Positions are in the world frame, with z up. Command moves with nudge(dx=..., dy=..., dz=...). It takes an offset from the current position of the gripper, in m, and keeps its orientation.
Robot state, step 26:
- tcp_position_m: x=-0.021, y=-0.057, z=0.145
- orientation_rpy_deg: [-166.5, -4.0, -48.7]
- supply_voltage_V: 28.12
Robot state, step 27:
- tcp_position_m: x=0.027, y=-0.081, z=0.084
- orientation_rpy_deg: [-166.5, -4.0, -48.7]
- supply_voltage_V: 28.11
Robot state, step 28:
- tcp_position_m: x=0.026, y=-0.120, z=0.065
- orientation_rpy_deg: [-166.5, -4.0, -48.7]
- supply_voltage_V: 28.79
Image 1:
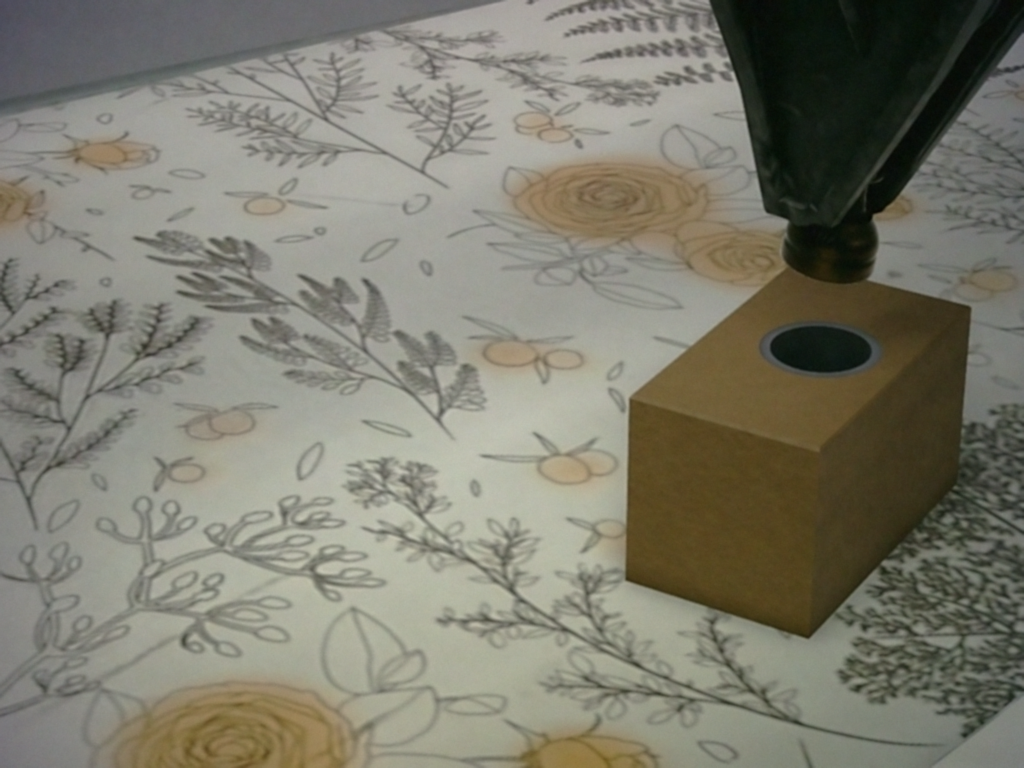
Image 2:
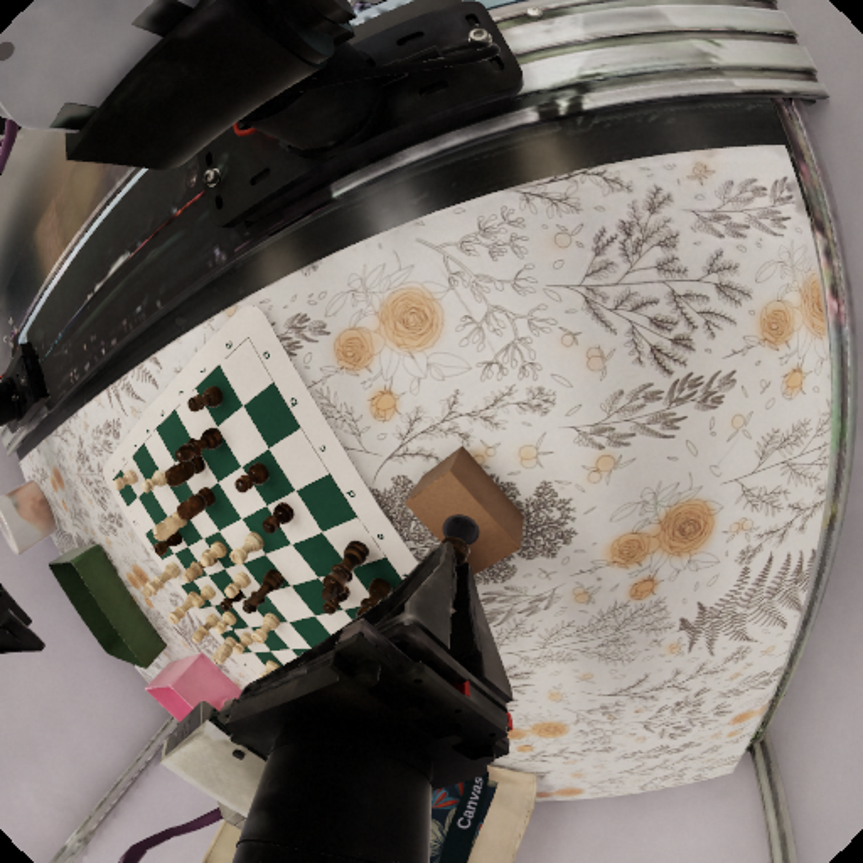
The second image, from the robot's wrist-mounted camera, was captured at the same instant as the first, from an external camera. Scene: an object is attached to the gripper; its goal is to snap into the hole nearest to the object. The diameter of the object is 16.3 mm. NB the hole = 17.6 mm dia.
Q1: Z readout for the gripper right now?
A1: 0.065
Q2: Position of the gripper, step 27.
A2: x=0.027, y=-0.081, z=0.084
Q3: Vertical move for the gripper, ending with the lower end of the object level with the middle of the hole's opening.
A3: nudge(dx=0.000, dy=0.000, dz=-0.017)
